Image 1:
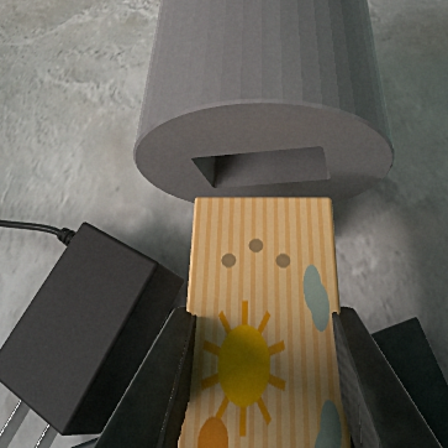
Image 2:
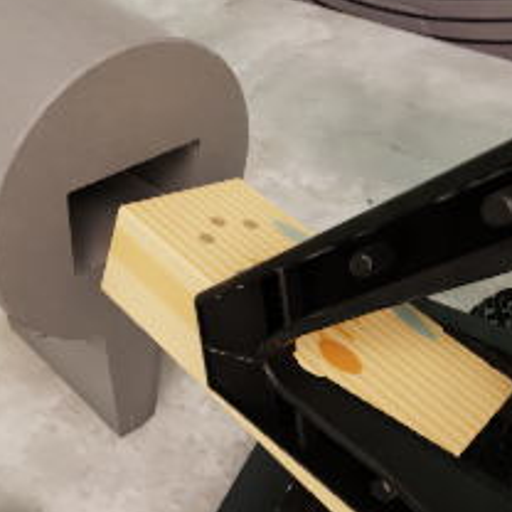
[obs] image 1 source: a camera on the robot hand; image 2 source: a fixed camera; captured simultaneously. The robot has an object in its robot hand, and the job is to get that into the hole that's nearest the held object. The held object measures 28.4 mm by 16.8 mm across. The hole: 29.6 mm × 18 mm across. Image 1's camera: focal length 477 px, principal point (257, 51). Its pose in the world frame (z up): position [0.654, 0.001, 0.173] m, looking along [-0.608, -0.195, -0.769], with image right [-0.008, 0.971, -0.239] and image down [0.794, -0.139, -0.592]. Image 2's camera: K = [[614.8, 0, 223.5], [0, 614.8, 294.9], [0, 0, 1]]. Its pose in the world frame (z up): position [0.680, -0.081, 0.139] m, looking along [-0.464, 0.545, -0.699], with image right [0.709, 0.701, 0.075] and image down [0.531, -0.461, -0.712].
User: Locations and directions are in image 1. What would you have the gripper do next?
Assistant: Tilt the object's back end 5 deg toward the camera, pivoting on its leading end. Roll it 12 deg counterclockwise, as seen from its back end. Then slide it straight in.
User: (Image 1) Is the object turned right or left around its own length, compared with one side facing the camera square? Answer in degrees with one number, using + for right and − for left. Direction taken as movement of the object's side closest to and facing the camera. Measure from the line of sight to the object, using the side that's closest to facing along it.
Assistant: 0
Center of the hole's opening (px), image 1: (263, 168)
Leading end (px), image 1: (263, 207)
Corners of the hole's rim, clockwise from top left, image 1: (190, 158), (322, 146), (330, 179), (213, 188)
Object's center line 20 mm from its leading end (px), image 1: (263, 309)
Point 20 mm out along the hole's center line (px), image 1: (263, 260)
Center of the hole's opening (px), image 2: (138, 206)
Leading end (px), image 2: (171, 229)
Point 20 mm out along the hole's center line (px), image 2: (216, 261)
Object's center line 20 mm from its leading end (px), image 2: (252, 297)
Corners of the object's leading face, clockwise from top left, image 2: (117, 204), (238, 176), (212, 249), (98, 288)
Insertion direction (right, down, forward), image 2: [-0.71, -0.53, 0.46]
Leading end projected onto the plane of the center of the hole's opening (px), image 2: (138, 206)
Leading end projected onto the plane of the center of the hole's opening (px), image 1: (263, 168)
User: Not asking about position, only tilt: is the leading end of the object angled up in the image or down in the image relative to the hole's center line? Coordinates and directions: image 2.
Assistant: Up
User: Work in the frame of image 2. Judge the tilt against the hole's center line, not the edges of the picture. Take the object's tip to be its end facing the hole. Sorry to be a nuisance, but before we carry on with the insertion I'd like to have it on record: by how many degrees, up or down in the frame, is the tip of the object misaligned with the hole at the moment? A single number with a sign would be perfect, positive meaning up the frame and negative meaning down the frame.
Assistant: +4°
